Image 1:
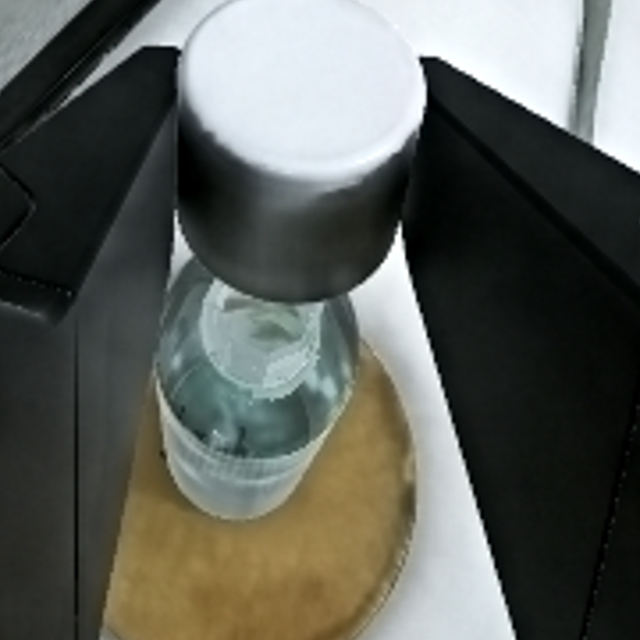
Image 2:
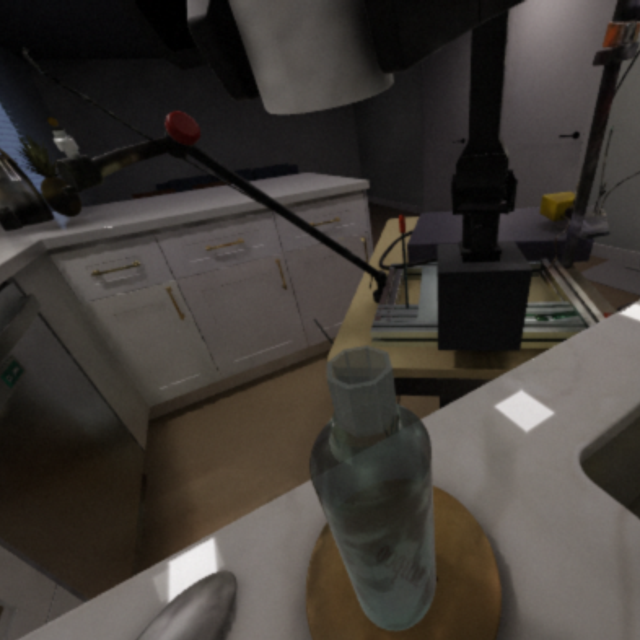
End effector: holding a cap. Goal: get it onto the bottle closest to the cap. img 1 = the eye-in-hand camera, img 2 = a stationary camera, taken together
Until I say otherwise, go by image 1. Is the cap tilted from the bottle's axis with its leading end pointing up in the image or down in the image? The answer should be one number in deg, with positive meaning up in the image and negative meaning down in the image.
-14
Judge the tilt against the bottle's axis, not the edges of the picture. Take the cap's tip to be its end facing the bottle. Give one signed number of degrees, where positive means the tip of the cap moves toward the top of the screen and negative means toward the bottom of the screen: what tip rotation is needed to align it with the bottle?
14
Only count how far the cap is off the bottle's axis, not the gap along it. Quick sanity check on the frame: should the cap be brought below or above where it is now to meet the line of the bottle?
Above
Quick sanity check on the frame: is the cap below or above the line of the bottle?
Below
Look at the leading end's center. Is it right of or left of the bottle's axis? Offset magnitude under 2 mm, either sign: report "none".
none
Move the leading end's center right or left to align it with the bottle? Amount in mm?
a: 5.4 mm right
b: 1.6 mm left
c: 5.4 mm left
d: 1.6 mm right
d
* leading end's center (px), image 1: (286, 202)
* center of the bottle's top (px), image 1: (266, 301)
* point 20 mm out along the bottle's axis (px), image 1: (275, 263)
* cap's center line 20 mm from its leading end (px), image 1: (300, 76)
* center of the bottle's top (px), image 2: (358, 365)
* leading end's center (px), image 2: (329, 95)
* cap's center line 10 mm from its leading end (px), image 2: (312, 18)
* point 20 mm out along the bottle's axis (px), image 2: (346, 296)
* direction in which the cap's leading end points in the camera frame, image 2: [0.15, 0.69, 0.70]
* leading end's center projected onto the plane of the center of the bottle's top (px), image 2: (368, 355)
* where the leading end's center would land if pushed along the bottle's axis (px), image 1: (257, 332)
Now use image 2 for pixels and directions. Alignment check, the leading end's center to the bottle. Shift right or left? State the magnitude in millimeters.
left, 3.1 mm
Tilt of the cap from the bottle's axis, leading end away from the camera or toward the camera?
away
